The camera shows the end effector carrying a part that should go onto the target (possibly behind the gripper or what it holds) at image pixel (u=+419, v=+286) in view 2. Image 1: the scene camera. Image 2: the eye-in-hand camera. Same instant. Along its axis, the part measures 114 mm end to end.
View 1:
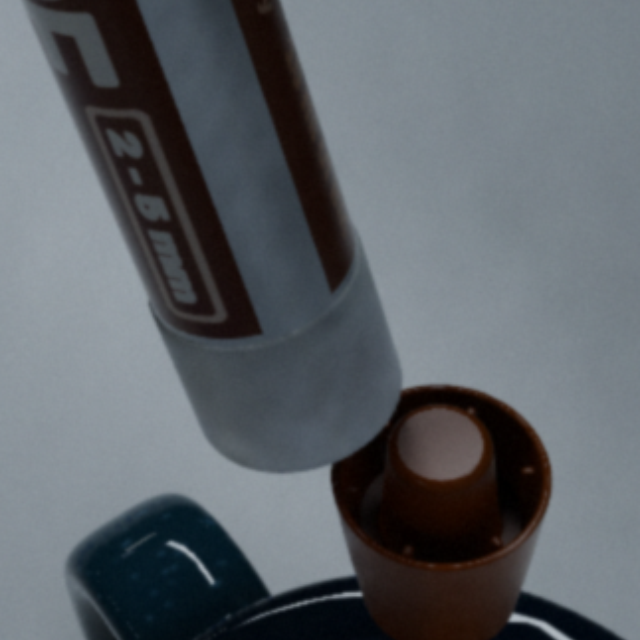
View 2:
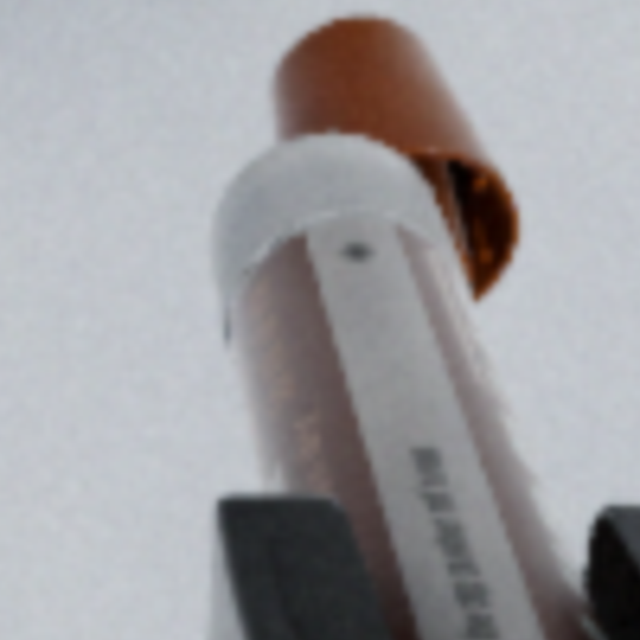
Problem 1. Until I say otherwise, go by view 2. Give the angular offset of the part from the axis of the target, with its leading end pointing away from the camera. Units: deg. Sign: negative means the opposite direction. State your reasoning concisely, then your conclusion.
If it were straight, the part would be seen about 39° from end-on
It's seen about 23° from end-on
Its tail end leans 39 - 23 = 16° towards the camera, so its leading end points away from the camera
Answer: +16
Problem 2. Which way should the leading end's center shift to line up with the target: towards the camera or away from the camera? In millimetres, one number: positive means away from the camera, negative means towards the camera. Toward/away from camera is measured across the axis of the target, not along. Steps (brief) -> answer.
View 2: leading end at [324, 240], target at [419, 286]
View 1: leading end at [299, 394], target at [440, 444]
Let g be the gap along the axis, d the offset away from view 2's camera, and s the offset to the right in view 2
s ≈ -6.0 mm
In view 2 it looks -5.6 mm out along the axis: 0.64 g + 0.76 d + 0.01 s = -5.6
In view 1 it looks 4.0 mm out along the axis: 0.48 g - 0.58 d + 0.65 s = 4.0
Solving: g = 3.8 mm, d = -10.5 mm
Answer: +10.5
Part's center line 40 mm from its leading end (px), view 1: [170, 50]
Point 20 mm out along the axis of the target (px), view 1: [440, 320]
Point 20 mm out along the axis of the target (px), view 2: [474, 450]
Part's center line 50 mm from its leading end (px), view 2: [417, 549]
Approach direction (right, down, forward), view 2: [-0.05, -0.63, 0.78]
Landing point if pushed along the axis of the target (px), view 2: [315, 211]
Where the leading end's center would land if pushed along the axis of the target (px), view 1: [301, 416]
